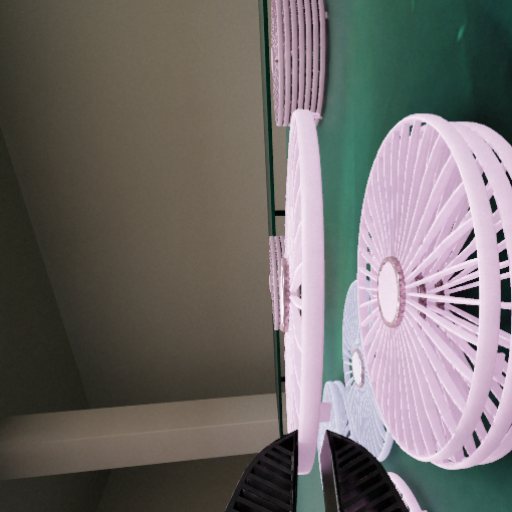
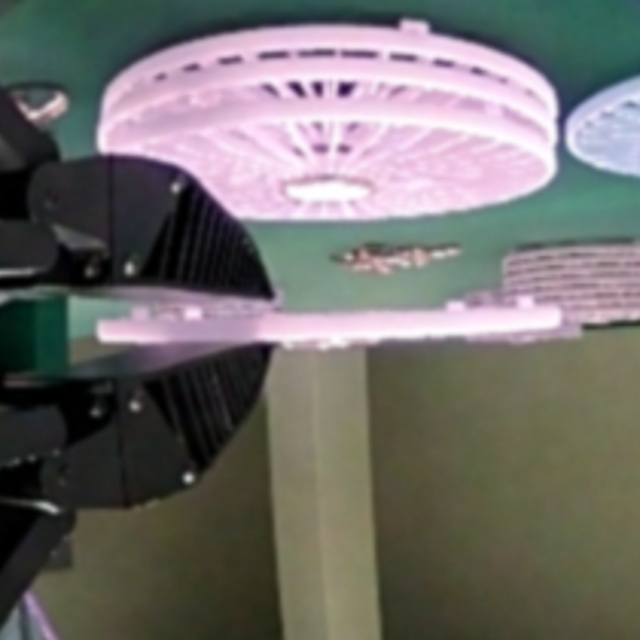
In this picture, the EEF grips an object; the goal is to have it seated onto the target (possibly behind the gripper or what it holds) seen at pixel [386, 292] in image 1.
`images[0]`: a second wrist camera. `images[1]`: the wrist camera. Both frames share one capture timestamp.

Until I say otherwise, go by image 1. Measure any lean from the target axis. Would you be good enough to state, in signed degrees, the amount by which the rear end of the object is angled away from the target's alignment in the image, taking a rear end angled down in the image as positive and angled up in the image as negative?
-3°
